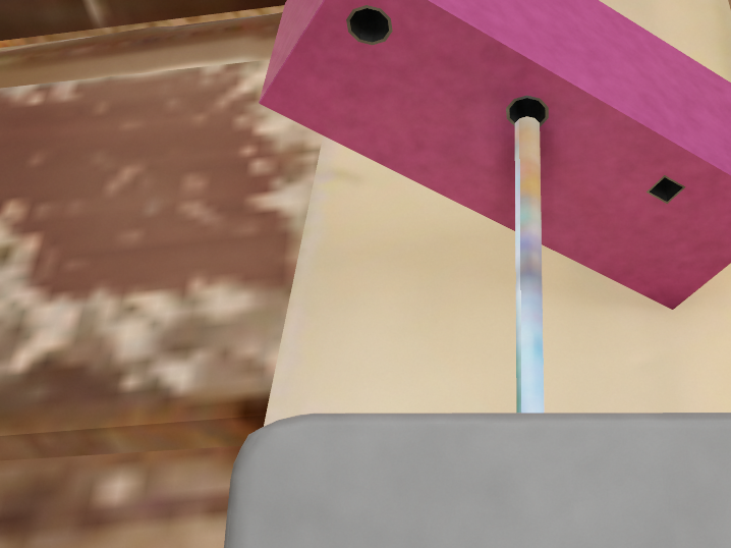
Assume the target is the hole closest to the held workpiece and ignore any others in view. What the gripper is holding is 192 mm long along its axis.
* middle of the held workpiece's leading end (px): (527, 121)
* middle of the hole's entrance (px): (527, 112)
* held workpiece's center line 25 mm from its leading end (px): (528, 195)
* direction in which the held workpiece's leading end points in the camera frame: [0.03, -0.81, 0.58]
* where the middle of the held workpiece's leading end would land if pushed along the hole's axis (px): (527, 118)
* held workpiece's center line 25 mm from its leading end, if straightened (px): (527, 187)

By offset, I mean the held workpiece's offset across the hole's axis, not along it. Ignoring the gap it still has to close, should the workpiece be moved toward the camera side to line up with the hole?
Yes

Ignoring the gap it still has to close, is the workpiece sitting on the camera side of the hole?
No

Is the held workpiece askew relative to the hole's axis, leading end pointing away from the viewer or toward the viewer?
toward

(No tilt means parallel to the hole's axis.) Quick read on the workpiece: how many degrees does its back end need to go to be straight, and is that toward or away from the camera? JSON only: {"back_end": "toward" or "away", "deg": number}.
{"back_end": "toward", "deg": 6}
